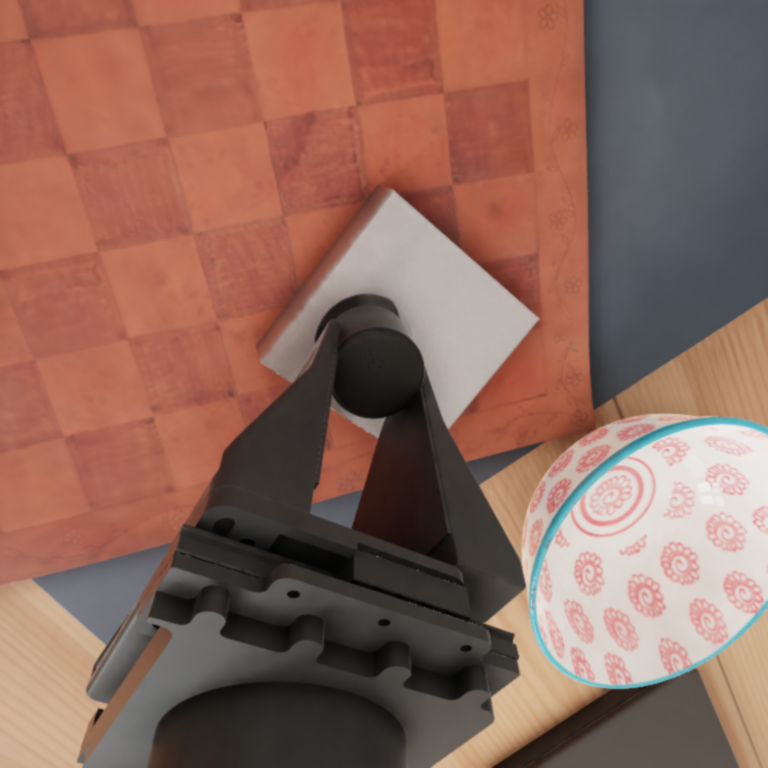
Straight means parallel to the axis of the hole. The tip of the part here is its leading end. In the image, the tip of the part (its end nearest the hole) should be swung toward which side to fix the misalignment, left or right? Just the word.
left
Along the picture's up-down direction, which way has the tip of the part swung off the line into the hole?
Upward
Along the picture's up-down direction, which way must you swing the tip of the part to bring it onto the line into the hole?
Downward
